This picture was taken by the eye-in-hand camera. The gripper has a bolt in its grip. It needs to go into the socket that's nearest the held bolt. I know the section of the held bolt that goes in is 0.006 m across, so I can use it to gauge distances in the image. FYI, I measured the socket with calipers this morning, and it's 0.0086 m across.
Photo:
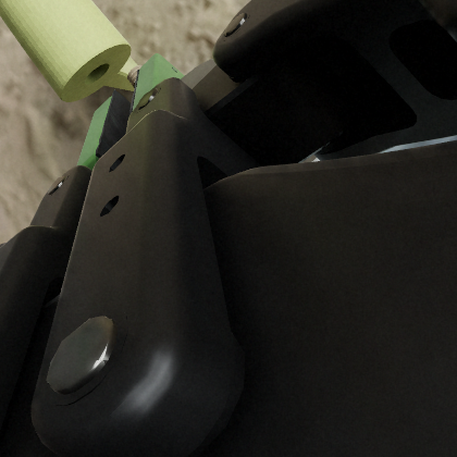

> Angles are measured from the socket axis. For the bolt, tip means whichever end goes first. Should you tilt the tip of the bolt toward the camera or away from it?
toward
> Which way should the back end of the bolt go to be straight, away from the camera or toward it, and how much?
Away from the camera, 11 degrees.
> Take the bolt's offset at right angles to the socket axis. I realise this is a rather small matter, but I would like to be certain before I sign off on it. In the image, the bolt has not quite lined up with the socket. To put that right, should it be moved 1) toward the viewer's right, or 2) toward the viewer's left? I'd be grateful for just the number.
2
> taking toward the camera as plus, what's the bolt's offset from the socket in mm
+3 mm
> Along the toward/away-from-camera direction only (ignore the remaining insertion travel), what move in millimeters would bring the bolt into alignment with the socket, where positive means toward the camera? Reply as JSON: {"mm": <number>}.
{"mm": -3}
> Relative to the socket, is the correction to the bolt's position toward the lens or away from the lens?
Away from the lens
